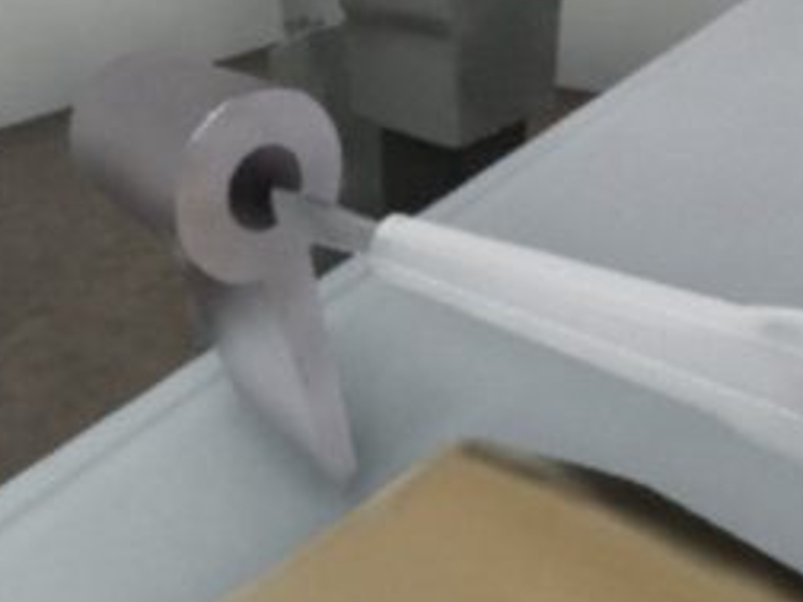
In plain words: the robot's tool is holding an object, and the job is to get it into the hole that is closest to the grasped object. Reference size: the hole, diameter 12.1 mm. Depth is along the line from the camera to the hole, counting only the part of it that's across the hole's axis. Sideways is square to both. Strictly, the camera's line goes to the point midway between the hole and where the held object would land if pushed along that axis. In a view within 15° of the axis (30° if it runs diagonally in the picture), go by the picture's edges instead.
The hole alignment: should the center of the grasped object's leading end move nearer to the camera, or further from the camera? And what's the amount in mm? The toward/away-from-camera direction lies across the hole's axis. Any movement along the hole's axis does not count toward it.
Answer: Further, 8.7 mm
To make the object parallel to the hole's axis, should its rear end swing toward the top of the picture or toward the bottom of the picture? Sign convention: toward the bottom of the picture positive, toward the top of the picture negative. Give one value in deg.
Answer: +6
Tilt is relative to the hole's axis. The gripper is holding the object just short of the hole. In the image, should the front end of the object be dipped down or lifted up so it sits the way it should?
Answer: up
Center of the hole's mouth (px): [266, 188]
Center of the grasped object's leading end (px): [277, 206]
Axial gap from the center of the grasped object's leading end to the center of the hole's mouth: 13.0 mm
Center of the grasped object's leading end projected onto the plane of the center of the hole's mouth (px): [214, 173]
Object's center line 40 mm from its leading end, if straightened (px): [665, 413]
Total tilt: 7 degrees
